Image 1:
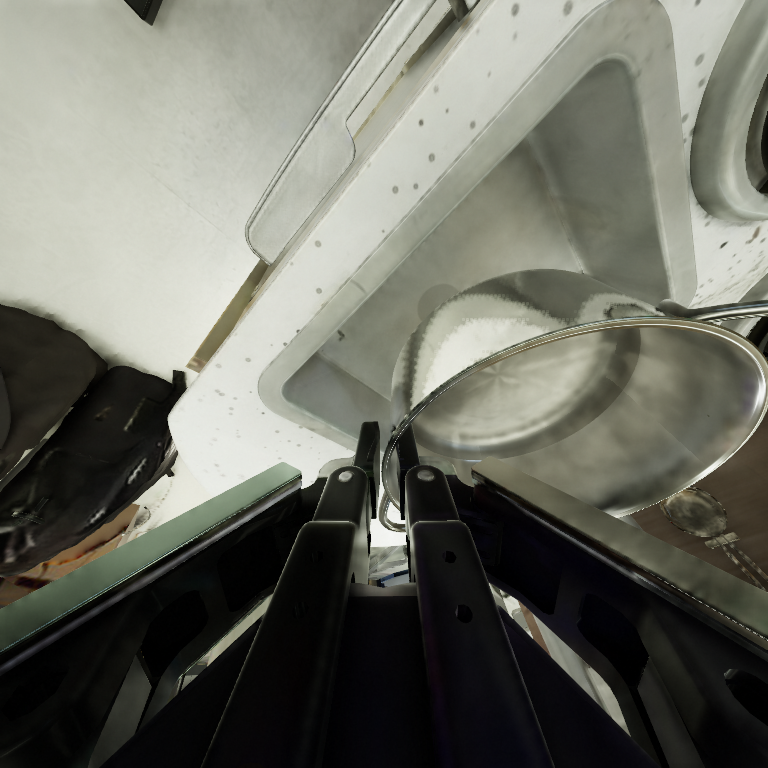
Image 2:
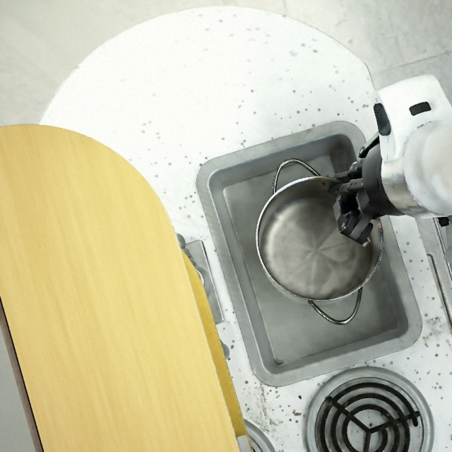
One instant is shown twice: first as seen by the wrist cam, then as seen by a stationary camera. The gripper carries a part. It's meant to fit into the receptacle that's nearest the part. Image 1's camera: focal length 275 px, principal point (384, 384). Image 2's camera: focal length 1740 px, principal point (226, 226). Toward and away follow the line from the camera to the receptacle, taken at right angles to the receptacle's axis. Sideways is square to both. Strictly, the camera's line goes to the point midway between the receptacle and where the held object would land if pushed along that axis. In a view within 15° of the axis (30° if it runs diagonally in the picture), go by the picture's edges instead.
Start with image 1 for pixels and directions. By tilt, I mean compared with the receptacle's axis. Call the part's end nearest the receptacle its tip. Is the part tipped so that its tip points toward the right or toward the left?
Its tip points toward the right.
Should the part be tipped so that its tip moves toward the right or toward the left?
Its tip should move toward the left.
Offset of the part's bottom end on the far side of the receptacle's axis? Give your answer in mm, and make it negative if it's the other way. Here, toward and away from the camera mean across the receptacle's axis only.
-8.3
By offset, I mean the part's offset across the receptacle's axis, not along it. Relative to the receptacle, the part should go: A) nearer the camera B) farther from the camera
B
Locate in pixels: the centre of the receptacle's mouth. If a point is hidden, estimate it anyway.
(475, 353)
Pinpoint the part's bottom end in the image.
(497, 373)
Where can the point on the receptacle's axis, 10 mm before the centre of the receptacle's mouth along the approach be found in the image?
(481, 361)
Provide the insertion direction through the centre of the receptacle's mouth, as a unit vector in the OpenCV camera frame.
[-0.14, -0.64, 0.76]
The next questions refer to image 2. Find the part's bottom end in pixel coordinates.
(316, 251)
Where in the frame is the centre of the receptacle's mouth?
(308, 252)
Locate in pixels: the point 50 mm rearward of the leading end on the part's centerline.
(319, 240)
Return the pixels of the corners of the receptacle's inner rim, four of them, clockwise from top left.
(205, 173), (348, 129), (412, 332), (267, 377)
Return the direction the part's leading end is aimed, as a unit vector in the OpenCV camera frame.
[0.00, 0.22, 0.97]
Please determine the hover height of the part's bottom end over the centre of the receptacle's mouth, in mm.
33.2 mm
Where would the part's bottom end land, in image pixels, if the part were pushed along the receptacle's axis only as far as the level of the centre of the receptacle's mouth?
(316, 253)
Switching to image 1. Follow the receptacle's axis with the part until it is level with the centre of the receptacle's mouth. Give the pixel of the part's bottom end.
(473, 342)
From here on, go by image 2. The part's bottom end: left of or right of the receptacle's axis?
Right
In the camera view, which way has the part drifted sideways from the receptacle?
To the right
